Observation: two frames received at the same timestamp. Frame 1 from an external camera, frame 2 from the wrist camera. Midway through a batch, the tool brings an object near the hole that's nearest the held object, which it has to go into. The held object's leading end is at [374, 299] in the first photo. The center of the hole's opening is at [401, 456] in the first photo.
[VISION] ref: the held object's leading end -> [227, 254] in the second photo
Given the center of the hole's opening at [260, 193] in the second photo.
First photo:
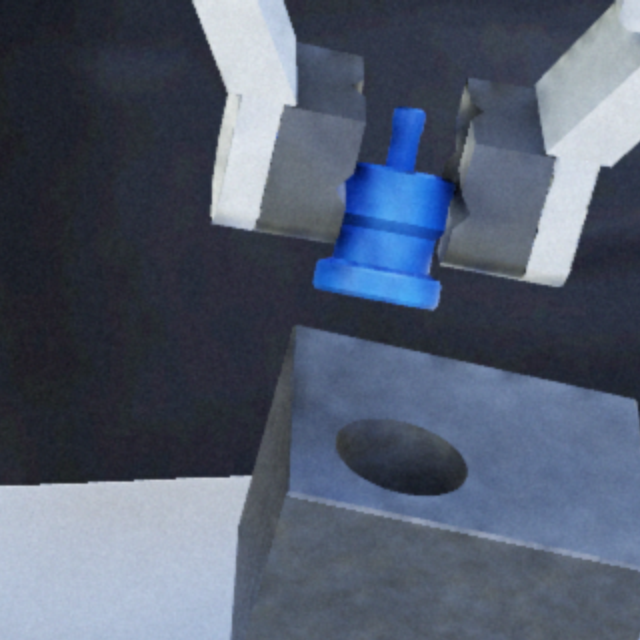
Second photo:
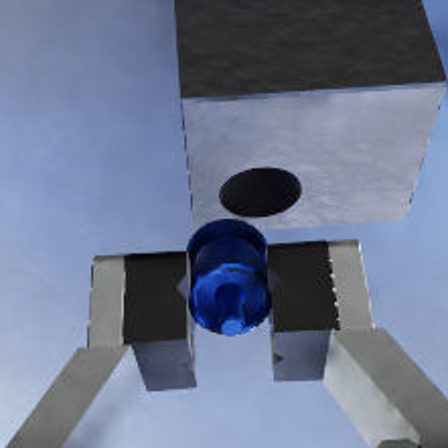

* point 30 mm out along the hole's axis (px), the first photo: [468, 238]
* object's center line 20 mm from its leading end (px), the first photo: [405, 129]
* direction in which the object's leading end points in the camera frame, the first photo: [-0.18, 0.98, 0.05]
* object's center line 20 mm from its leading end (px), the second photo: [230, 318]
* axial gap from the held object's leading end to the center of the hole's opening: 16.9 mm
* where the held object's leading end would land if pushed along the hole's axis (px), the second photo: [220, 179]
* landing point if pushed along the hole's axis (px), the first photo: [339, 419]
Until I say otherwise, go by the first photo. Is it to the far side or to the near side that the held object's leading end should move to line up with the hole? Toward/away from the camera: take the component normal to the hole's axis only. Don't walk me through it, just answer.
near side
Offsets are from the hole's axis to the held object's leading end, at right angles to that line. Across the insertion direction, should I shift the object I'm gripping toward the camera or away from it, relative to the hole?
I should shift it toward the camera.
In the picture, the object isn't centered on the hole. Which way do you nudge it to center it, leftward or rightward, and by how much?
Rightward, 8.3 mm
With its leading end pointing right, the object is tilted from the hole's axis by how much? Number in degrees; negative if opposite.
+6
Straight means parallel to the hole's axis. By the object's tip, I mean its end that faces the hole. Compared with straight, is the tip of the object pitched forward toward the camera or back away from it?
The tip is pitched forward toward the camera.
